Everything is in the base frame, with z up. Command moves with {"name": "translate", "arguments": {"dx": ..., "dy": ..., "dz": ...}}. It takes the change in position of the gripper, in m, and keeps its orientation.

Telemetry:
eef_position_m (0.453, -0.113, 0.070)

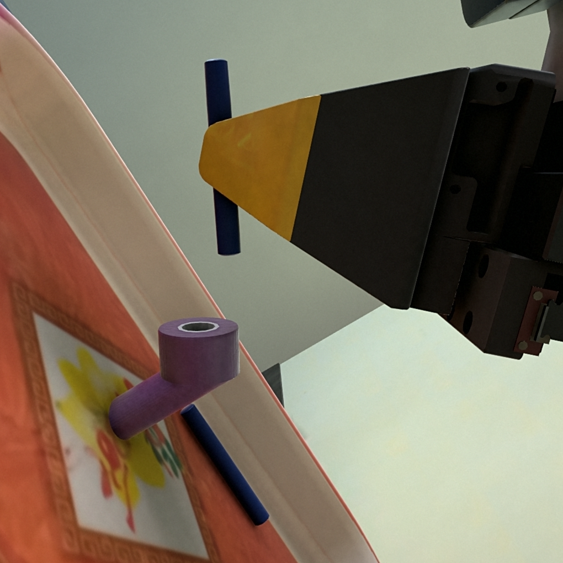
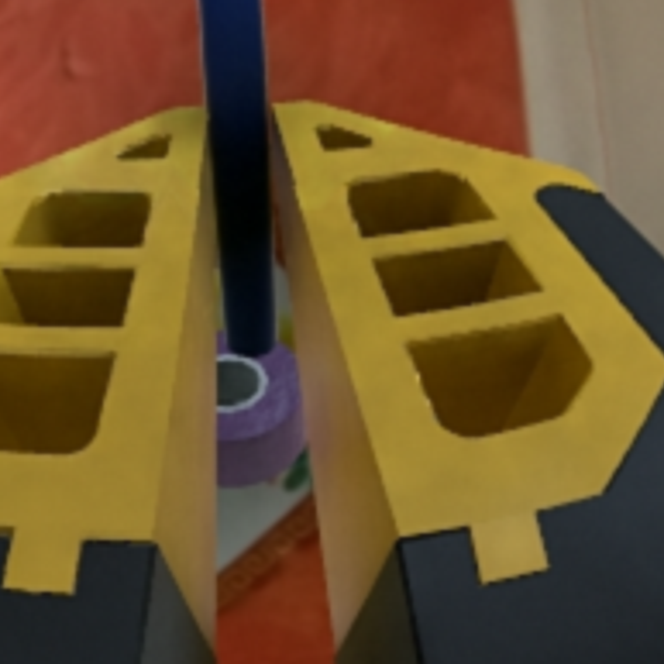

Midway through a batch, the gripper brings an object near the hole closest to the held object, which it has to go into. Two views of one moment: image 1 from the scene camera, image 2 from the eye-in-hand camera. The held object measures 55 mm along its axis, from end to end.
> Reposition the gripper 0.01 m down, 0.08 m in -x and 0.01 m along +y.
{"name": "translate", "arguments": {"dx": -0.080, "dy": 0.010, "dz": -0.010}}
